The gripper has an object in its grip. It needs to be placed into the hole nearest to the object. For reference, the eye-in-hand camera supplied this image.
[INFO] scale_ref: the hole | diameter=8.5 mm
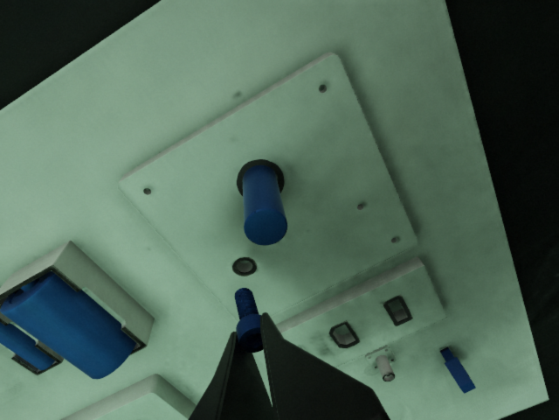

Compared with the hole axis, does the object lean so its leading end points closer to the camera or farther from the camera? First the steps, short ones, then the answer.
If it were straight, the object would be seen about 42° from end-on
It's seen about 39° from end-on
Its back end leans 42 - 39 = 3° closer to the camera, so its leading end points farther from the camera
So: Farther
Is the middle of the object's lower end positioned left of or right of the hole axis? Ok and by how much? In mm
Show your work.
Leading end at [243, 294], hole at [244, 266]
Gap along the axis ≈ 29.2 mm
Pushed straight in, it lands at [242, 256]
Its miss has a component of 1.7 px left
Scale that way ≈ 1.92 px/mm
Offset = 1.7 / 1.92 = 0.9 mm
So: Left, 0.9 mm
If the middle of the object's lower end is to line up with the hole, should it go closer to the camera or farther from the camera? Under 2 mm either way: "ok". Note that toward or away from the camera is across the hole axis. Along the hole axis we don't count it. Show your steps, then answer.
Leading end at [243, 294], hole at [244, 266]
Gap along the axis ≈ 29.2 mm
Pushed straight in, it lands at [242, 256]
Its miss has a component of 10.8 px closer to the camera
Scale that way ≈ 1.54 px/mm
Offset = 10.8 / 1.54 = 7.0 mm
So: Farther
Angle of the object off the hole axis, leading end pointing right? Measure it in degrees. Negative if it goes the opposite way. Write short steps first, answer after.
Leading end at [243, 294]
20 mm back along its center line: [251, 325]
If it were straight, that would be at [244, 329]
The difference has a component of 7.4 px right
At about 2.52 px/mm, that's 7.4 / 2.52 = 2.9 mm
Its back end leans asin(2.9 / 20) = 8° that way, so its leading end points left
So: -8
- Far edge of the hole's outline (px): [244, 273]
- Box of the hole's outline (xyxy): [236, 260, 252, 273]
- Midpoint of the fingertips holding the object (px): [258, 333]
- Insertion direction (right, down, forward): [-0.10, -0.48, 0.87]
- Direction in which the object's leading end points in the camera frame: [-0.25, -0.41, 0.88]
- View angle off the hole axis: 38 degrees
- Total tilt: 9 degrees
